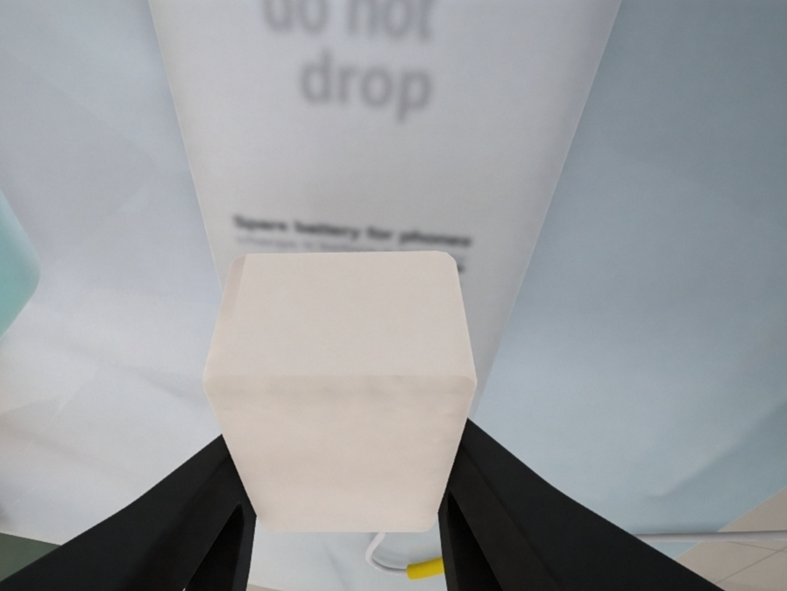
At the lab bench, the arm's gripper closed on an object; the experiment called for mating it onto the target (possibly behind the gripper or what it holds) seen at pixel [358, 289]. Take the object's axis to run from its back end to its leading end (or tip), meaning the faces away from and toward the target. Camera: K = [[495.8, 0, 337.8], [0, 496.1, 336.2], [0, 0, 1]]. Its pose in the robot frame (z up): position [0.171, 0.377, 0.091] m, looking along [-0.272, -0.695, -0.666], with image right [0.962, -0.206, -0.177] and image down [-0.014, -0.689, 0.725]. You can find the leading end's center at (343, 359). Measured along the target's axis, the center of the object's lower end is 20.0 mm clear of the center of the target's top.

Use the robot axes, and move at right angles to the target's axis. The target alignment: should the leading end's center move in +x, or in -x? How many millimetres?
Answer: 0 mm

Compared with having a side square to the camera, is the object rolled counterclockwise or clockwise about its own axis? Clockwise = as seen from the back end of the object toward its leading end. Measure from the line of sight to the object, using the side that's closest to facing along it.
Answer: counterclockwise

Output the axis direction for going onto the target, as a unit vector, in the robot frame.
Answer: [0.00, 0.00, -1.00]

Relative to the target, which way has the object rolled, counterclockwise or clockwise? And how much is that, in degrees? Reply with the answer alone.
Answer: 2° counterclockwise

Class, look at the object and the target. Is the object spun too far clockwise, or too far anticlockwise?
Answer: anticlockwise

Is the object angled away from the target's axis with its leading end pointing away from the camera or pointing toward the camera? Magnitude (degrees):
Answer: 2° toward

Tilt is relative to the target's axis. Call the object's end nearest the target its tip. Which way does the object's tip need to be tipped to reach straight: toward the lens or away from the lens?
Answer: Away from the lens, by 2°.

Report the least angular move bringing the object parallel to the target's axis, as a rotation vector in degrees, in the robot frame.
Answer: [-5, -8, 0]

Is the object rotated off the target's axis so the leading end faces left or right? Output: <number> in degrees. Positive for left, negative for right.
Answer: 9

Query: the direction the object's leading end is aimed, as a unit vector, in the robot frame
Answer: [-0.13, 0.09, -0.99]

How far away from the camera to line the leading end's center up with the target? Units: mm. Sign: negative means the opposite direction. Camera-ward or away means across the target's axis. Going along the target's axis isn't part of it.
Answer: 1

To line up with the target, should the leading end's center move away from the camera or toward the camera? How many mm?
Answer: 1 mm away

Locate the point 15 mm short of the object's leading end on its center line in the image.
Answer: (341, 433)

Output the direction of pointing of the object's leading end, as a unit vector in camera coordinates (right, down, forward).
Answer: [0.03, -0.77, 0.63]

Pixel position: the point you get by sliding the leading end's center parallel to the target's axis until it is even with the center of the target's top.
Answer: (360, 287)
